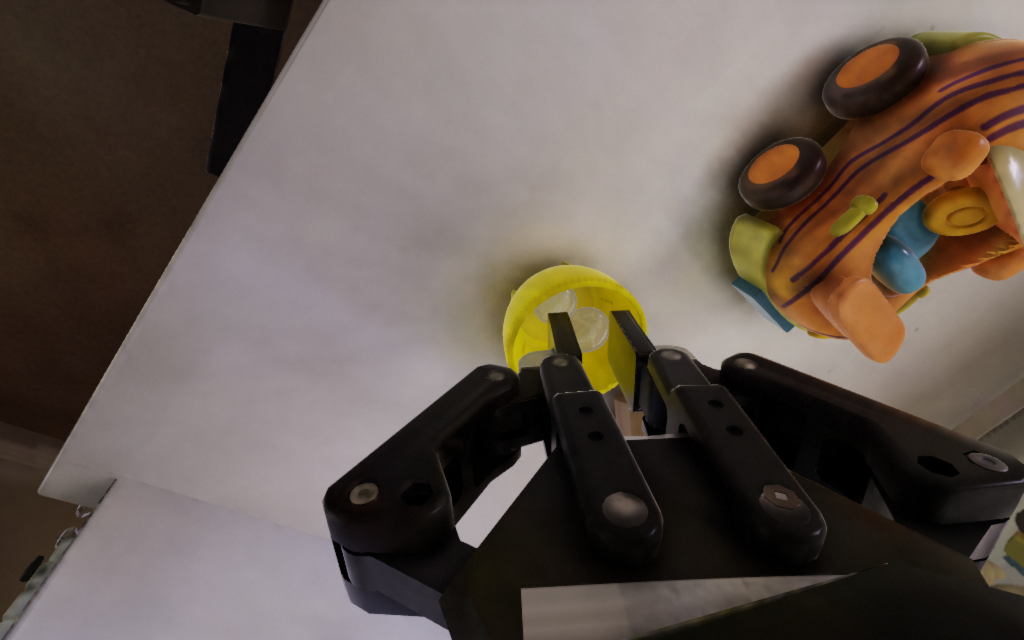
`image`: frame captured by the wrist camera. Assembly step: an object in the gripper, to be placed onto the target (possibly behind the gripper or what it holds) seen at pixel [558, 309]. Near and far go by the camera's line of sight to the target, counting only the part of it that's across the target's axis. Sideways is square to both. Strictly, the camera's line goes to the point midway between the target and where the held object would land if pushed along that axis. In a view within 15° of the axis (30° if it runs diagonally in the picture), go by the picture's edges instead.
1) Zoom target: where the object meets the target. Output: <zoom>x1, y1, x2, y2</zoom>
<zoom>490, 260, 620, 390</zoom>
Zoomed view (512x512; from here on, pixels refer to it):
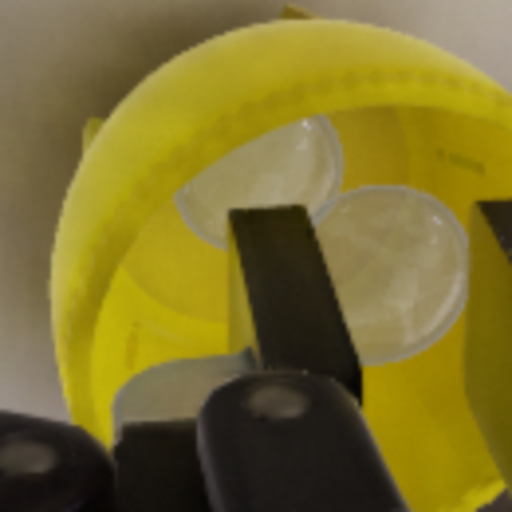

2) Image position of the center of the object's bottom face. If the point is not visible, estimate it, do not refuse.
(371, 261)

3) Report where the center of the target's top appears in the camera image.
(271, 194)

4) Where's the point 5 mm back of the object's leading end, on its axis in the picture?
(380, 291)

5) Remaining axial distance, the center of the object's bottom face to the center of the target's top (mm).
23.7 mm

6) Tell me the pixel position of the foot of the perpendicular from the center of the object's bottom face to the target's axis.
(337, 305)

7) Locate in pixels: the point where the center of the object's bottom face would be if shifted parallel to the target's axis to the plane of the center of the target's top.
(300, 154)

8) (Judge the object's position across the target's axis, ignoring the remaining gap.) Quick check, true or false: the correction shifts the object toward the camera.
False
